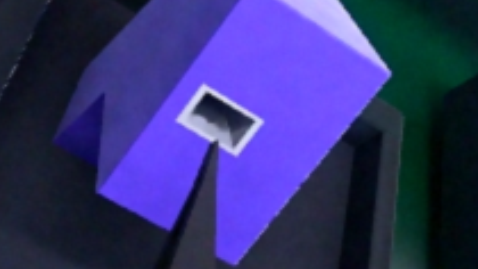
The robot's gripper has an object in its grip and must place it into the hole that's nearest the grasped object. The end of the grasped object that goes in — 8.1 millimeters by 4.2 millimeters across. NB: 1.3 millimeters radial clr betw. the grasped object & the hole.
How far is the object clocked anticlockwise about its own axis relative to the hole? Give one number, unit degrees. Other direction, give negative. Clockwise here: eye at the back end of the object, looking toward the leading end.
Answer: -13
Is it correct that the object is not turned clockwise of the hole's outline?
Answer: No
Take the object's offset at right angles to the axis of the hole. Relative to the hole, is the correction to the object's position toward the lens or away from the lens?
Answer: Away from the lens
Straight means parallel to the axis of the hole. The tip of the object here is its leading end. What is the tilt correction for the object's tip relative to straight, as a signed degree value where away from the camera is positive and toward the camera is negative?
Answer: +2°
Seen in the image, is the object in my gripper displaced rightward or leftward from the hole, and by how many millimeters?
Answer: Leftward, 2 mm
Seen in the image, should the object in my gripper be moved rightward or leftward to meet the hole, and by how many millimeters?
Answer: Rightward, 2 mm
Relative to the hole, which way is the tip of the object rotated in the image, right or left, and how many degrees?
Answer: Right, 13 degrees
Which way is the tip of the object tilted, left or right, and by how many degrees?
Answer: Right, 13 degrees
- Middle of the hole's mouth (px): [220, 120]
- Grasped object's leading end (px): [214, 143]
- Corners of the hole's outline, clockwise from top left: [206, 91], [255, 120], [233, 149], [184, 120]
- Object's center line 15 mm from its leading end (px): [200, 200]
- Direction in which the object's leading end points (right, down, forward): [0.10, -0.42, 0.90]
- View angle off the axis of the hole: 27°
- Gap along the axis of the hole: 15 mm
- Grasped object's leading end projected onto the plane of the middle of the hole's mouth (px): [207, 102]
